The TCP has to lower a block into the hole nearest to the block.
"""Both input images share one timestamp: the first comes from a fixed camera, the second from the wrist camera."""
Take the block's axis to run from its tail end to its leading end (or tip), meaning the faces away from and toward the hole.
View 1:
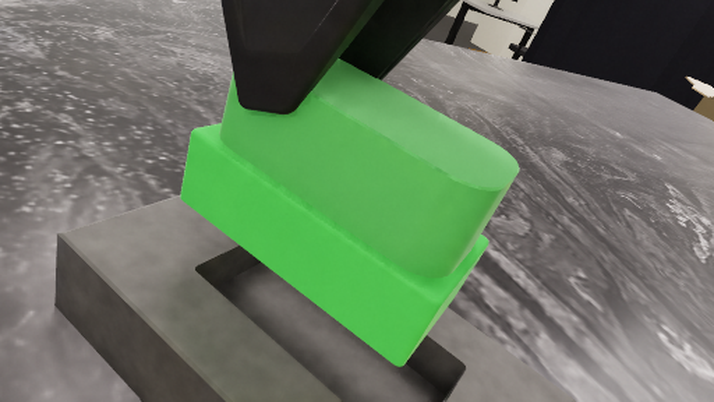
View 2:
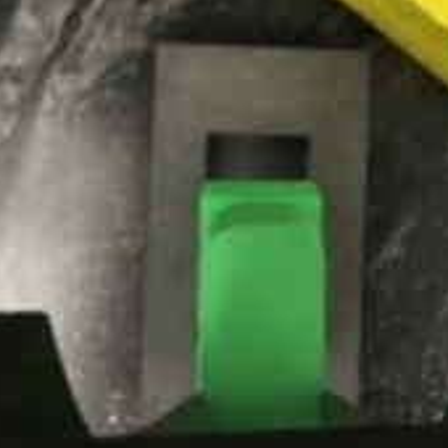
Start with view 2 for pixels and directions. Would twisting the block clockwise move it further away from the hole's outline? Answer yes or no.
No
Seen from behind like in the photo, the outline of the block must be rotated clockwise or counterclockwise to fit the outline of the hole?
clockwise
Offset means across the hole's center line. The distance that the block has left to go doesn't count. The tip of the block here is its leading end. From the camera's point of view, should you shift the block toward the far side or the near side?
The near side
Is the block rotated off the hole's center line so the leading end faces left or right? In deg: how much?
0°
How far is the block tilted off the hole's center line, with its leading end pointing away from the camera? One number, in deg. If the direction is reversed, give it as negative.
0
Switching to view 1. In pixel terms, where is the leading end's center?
(319, 248)
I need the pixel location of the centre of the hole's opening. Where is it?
(333, 318)
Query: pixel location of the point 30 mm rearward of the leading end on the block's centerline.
(363, 139)
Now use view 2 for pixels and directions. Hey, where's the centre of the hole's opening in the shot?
(254, 239)
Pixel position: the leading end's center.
(258, 292)
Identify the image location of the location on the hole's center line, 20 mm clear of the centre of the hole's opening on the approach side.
(255, 260)
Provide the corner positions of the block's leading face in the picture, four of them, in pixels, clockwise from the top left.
(205, 180), (314, 180), (312, 403), (202, 405)
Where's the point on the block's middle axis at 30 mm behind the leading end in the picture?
(261, 341)
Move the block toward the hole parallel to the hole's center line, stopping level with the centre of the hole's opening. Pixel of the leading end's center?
(257, 271)
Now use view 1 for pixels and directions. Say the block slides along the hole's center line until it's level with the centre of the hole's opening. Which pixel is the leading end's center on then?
(300, 296)
